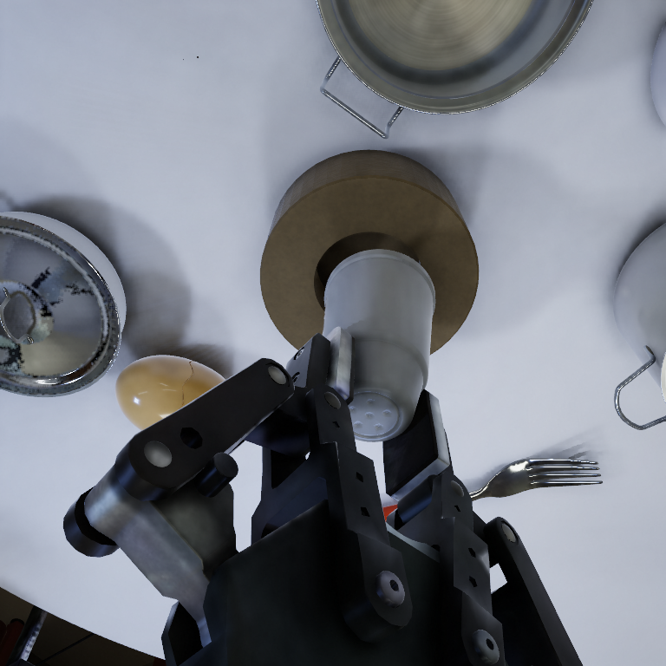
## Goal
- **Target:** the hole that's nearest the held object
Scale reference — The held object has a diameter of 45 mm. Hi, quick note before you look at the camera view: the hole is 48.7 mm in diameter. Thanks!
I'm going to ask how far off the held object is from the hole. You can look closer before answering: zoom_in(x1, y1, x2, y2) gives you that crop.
zoom_in(210, 150, 510, 450)
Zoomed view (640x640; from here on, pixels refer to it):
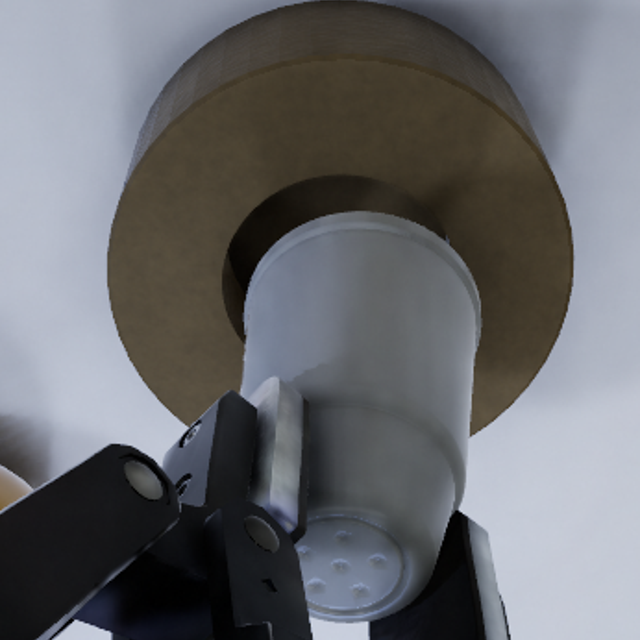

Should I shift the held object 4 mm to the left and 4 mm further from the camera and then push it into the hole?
No. Tilt the held object's rear end 6 degrees to the right and 5 degrees nearer to the camera, pivoting on its leading end. Then make that move, and slide it straight in.

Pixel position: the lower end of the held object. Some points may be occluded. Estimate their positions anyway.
x=362, y=311

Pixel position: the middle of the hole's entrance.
x=339, y=285

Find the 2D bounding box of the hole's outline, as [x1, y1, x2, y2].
[221, 174, 456, 386]

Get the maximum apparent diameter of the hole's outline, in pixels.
235

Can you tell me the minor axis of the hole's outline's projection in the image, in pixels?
210

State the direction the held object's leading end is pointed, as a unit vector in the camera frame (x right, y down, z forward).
[0.11, -0.59, 0.80]

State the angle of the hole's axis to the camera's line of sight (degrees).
26

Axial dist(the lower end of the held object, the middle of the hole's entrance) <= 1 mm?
no

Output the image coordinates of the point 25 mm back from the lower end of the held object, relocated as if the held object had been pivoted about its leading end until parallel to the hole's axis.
x=368, y=377

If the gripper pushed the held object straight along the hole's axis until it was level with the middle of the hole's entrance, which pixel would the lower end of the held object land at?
x=358, y=267
